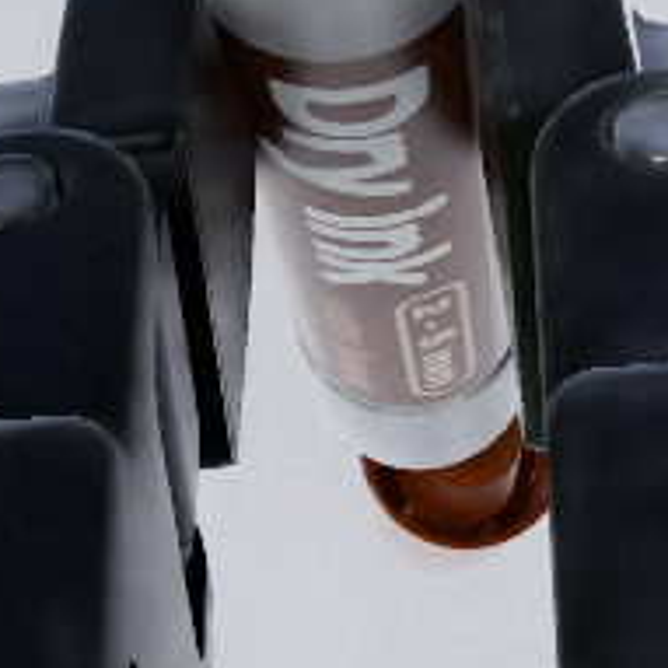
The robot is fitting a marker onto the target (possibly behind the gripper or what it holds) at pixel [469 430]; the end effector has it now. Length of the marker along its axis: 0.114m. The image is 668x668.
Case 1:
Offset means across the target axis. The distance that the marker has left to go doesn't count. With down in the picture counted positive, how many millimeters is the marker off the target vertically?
-5 mm
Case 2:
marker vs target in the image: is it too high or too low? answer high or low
high
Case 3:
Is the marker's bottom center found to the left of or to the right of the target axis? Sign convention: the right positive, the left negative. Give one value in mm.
-4
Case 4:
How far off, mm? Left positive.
4 mm
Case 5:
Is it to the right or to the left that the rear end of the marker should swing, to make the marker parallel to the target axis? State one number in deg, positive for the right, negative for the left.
7
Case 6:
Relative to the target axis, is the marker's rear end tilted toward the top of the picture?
yes
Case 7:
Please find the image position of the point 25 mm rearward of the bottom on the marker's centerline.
(400, 265)
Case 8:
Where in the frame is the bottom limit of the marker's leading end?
(421, 471)
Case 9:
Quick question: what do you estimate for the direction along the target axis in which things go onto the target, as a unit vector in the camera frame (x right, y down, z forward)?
[-0.01, 0.32, 0.95]
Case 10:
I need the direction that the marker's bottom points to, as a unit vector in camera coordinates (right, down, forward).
[0.11, 0.38, 0.92]
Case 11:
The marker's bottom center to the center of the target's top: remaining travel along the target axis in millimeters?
Unclear from nearly end-on: probably 0 to 5 mm. A look from the side would settle it.
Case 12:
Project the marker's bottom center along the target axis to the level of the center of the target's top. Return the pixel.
(418, 371)
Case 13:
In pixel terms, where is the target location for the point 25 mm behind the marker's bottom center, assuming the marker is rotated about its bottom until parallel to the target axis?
(439, 284)
